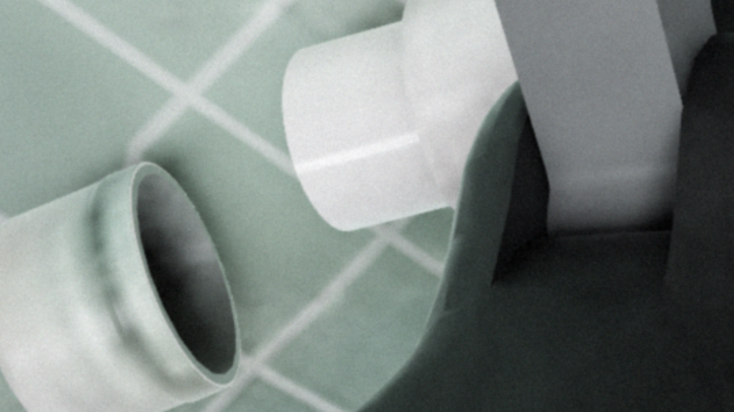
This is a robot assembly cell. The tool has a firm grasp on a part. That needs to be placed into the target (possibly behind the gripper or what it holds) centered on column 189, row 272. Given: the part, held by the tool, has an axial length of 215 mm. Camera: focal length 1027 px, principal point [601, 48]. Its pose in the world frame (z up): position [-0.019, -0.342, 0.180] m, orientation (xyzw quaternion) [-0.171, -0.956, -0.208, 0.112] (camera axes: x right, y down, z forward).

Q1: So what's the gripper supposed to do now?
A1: Tilt the part's rear end 7° up in the image and 16° farther from the camera, pivoting on its leading end. Shift the part 11.3 mm down in the image and 1.9 mm farther from the camera. Then push it straight in.
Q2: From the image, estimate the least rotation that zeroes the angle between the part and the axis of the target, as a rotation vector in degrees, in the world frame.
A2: [0, -17, -1]
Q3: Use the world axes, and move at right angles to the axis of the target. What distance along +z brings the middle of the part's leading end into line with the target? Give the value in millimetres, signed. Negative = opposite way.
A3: 3.4
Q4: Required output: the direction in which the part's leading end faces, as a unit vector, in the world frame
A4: [0.95, 0.01, -0.31]
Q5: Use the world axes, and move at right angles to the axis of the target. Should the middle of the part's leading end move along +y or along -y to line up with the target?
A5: +y
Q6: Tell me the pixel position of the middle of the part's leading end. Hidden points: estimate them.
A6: [330, 138]
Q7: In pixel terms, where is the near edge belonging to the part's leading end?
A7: [288, 147]
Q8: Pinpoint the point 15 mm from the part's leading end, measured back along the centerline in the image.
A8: [417, 115]
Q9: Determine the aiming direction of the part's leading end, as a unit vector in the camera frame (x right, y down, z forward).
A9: [-0.96, 0.26, 0.14]
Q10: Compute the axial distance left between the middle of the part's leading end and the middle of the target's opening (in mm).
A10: 28.0
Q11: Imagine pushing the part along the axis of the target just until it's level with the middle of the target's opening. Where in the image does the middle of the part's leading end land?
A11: [159, 206]
